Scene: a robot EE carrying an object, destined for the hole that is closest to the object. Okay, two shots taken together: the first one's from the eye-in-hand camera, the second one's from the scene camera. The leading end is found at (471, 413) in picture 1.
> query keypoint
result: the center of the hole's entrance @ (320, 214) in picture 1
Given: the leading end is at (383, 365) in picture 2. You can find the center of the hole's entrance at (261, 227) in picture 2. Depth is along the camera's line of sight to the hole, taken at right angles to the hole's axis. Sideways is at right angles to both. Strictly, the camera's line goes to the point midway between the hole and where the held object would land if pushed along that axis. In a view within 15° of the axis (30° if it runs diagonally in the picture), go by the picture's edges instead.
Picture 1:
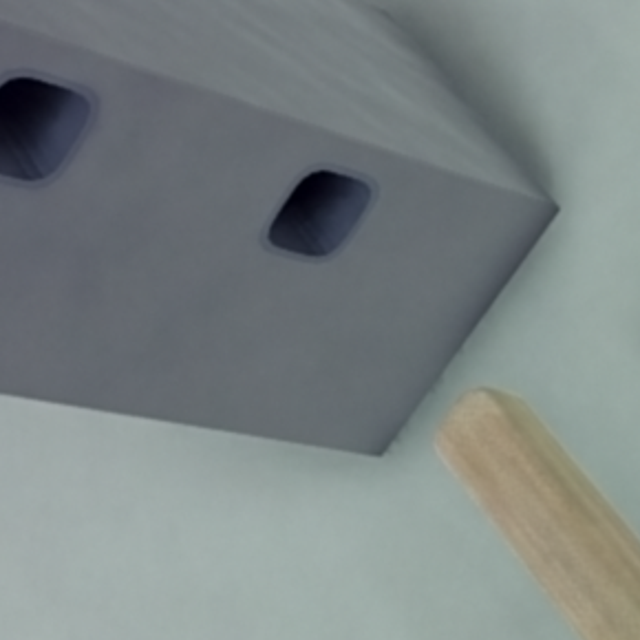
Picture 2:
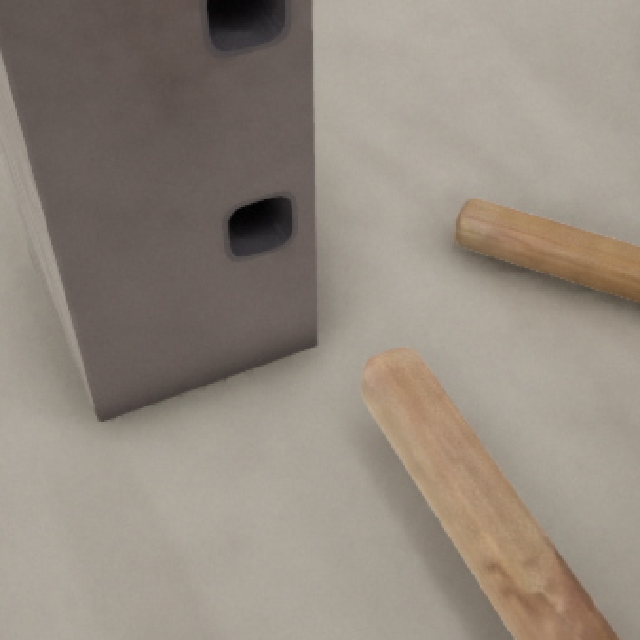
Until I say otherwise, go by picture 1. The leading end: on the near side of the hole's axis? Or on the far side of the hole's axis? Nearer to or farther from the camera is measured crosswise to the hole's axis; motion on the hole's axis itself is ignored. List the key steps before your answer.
Picture 1: leading end at (471, 413), hole at (320, 214)
Picture 2: leading end at (383, 365), hole at (261, 227)
Let g be the gap along the axis, d the offset away from picture 1's camera, and s the offset to the right in picture 1
s ≈ -0.1 mm
In picture 1 it looks 20.5 mm out along the axis: 0.74 g + 0.67 d = 20.5
In picture 2 it looks 3.4 mm across the axis (right is positive): -0.73 d + 0.68 s = 3.4
Solving: g = 32.0 mm, d = -4.8 mm
Final answer: Near side
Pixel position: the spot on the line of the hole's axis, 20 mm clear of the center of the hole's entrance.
(423, 348)
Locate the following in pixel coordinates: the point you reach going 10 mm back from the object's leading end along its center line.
(535, 493)
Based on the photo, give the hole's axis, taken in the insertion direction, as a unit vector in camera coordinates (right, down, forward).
[-0.52, -0.65, 0.56]
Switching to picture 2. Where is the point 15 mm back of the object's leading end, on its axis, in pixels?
(448, 463)
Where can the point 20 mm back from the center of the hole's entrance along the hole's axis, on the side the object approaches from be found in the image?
(323, 326)
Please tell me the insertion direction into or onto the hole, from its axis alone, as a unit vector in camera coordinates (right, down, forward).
[-0.46, -0.67, 0.58]
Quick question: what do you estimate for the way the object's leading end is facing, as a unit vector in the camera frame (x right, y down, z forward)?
[-0.47, -0.67, 0.57]
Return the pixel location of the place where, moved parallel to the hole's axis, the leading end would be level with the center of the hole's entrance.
(273, 198)
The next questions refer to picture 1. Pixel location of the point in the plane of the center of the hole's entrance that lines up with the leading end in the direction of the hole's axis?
(298, 187)
